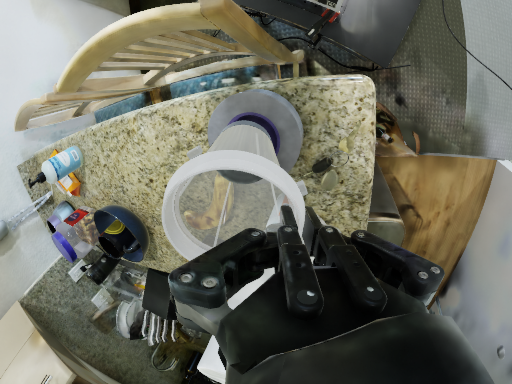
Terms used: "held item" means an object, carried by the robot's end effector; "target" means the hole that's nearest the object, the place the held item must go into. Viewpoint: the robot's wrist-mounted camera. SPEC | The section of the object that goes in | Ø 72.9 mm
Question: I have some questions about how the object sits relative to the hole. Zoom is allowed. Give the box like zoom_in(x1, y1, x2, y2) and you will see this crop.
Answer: zoom_in(100, 30, 340, 270)
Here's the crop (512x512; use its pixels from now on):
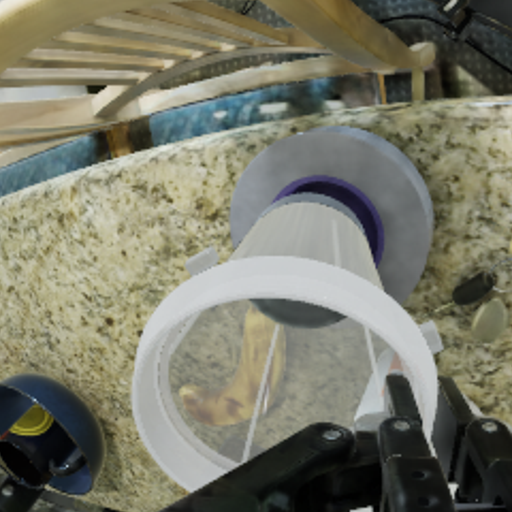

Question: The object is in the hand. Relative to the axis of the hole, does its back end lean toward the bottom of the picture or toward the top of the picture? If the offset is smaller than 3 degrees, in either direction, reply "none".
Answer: none

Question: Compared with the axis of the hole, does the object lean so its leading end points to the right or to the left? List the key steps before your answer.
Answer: Leading end at (308, 249)
50 mm back along its center line: (302, 284)
If it were straight, that would be at (276, 281)
The difference has a component of 24.7 px to the right
At about 1.84 px/mm, that's 24.7 / 1.84 = 13.4 mm
Its back end leans asin(13.4 / 50) = 16° that way, so its leading end points to the left
So: left

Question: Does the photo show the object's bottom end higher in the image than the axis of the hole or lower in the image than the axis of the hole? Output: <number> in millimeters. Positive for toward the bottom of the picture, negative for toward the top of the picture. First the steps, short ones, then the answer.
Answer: Leading end at (308, 249), hole at (323, 236)
Gap along the axis ≈ 35.8 mm
Pushed straight in, it lands at (326, 231)
Its miss has a component of 5.0 px toward the top of the picture
Scale that way ≈ 1.41 px/mm
Offset = 5.0 / 1.41 = 3.5 mm
So: -3.5
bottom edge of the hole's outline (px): (323, 286)
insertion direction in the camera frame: [0.28, -0.50, 0.82]
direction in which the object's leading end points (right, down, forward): [0.01, -0.53, 0.85]
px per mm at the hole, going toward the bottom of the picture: 1.4
